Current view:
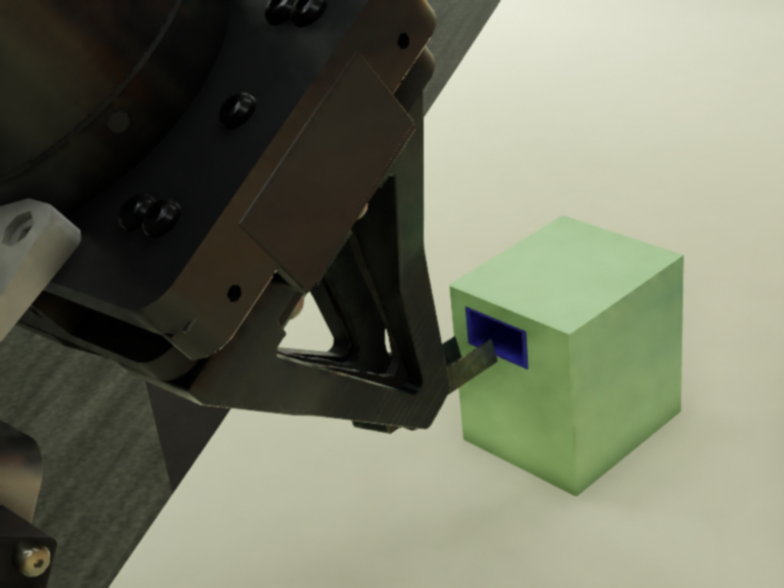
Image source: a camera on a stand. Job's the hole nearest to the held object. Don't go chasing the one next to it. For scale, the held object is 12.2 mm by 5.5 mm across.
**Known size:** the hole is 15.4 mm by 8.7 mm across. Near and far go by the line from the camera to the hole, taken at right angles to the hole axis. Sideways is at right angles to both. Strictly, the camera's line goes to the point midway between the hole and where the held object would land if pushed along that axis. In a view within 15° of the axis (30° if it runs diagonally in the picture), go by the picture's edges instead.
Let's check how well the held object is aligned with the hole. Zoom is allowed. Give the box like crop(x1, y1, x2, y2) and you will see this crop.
crop(430, 290, 550, 410)
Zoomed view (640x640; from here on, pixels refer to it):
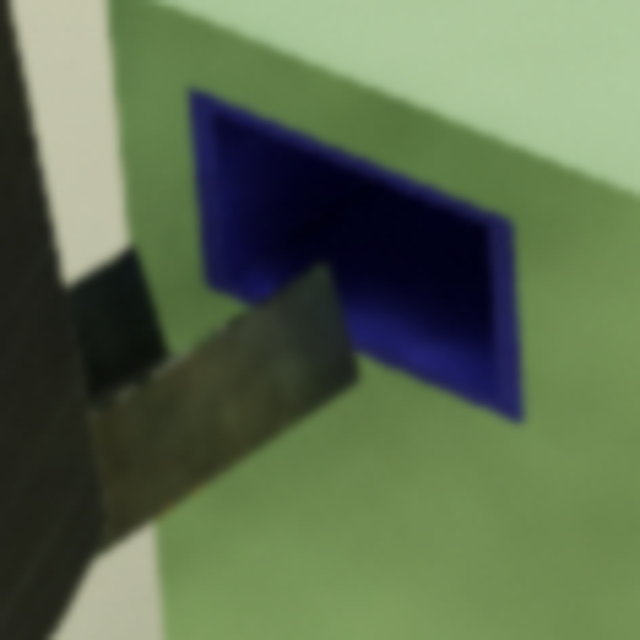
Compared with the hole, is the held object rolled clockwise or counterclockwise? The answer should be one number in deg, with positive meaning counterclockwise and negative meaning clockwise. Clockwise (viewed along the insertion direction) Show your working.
Across its leading end, its midline runs from (226, 253) to (262, 370)
Matched to the hole, that would run from (240, 257) to (248, 366)
So it's rolled about 17° counterclockwise
Final answer: 17
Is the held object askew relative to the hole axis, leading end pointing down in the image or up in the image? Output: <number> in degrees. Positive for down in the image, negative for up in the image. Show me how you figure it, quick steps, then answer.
Leading end at (244, 312)
10 mm back along its center line: (84, 417)
If it were straight, that would be at (83, 418)
The difference has a component of 0.9 px up in the image
At about 24.1 px/mm, that's 0.9 / 24.1 = 0.0 mm
Its tail end leans asin(0.0 / 10) = 0° that way
Final answer: 0
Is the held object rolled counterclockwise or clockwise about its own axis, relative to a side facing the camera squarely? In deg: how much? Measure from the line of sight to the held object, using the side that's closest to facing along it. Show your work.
Across its leading end, its midline runs from (226, 253) to (262, 370)
Square to the camera, that would run from (208, 258) to (280, 366)
So it's rolled about 26° clockwise
Final answer: 26° clockwise
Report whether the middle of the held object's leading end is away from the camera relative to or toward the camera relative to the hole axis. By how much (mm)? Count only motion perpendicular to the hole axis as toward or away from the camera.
4.3 mm away
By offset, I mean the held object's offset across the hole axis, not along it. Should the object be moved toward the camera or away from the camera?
toward the camera
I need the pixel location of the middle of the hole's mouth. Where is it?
(354, 254)
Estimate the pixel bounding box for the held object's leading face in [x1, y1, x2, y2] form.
[128, 245, 363, 381]
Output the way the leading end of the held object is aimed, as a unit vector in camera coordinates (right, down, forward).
[0.70, -0.41, 0.58]
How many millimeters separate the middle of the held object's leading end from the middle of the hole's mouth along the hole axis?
3.3 mm
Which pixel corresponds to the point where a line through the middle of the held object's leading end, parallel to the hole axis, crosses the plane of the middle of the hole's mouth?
(295, 278)
